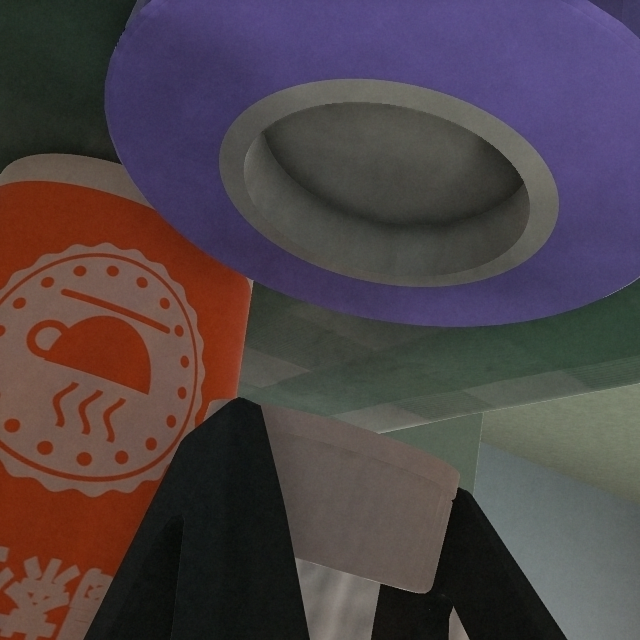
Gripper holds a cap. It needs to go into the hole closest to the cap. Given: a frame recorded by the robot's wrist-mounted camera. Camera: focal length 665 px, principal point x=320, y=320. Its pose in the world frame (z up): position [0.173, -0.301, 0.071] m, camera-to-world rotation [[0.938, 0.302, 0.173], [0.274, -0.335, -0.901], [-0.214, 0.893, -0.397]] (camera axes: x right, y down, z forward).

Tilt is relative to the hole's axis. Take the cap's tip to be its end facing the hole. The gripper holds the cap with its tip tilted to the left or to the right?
The tip is tilted to the right.
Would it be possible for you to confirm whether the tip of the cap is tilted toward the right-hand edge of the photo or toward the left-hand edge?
It is tilted toward the right-hand edge.
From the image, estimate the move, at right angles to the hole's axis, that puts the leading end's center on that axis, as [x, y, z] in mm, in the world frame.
[-5.3, 20.1, 0.0]
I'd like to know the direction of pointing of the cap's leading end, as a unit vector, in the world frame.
[0.04, 0.10, -0.99]
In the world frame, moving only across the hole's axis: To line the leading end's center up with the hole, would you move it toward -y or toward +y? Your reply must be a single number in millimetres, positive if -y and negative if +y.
-20
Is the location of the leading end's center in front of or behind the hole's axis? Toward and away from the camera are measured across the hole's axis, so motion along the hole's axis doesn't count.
Behind
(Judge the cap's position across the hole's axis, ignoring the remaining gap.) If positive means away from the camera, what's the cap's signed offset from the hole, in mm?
+21 mm
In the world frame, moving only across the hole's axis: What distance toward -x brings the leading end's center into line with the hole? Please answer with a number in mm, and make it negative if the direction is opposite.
5
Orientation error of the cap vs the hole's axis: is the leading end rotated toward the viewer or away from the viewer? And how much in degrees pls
Toward, 5 deg
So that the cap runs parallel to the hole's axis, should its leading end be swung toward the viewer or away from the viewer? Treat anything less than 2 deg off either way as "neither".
Away
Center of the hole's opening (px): x=381, y=205
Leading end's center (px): x=332, y=442
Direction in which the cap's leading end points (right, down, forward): [0.27, -0.91, 0.31]
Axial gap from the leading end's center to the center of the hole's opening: 29 mm
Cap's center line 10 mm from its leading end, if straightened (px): x=317, y=510
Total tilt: 6 deg
